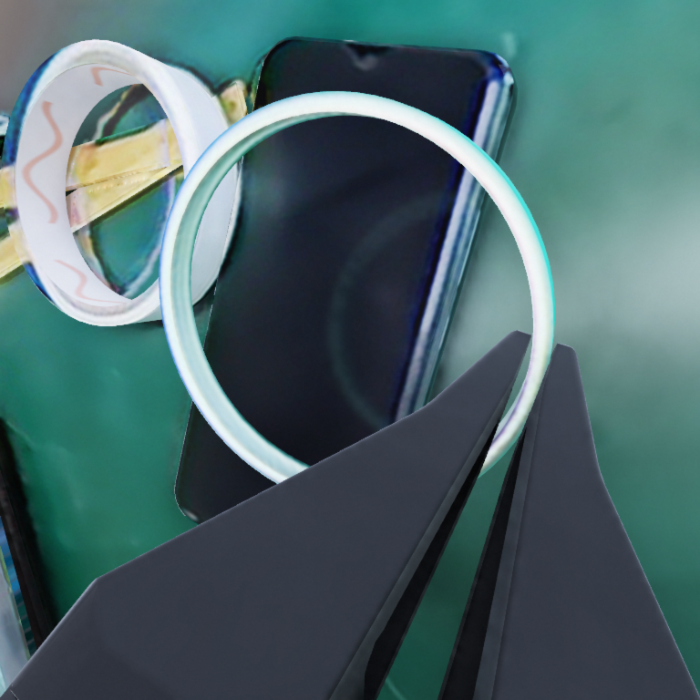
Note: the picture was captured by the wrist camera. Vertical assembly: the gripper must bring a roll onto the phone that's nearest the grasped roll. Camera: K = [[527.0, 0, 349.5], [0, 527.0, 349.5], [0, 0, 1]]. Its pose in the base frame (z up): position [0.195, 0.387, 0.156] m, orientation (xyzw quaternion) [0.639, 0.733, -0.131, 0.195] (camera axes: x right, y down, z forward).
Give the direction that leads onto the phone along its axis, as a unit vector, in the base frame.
[0.00, 0.00, -1.00]
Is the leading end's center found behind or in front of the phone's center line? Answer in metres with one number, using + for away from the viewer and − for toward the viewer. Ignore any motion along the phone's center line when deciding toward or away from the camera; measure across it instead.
-0.0285
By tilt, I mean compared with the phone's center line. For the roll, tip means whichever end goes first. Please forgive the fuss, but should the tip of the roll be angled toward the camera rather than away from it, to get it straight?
Yes
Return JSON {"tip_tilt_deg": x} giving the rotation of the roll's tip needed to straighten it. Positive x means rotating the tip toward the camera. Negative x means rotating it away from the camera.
{"tip_tilt_deg": 3.5}
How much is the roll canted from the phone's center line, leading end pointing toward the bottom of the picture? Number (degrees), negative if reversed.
-13.7
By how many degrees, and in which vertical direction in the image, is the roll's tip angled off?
13.7° up
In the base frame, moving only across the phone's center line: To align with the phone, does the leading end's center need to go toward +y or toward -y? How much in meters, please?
0.0279 m -y
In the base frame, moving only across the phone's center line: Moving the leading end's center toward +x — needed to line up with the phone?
Yes
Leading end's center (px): (341, 315)
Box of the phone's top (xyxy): [167, 33, 520, 622]
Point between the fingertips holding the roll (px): (535, 361)
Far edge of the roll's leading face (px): (184, 321)
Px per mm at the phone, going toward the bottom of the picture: 3.5
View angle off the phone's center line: 31.4°
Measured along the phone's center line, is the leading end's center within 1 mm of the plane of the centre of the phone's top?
No
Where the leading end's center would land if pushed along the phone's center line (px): (401, 316)
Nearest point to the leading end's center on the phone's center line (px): (233, 328)
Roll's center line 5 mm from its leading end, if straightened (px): (329, 315)
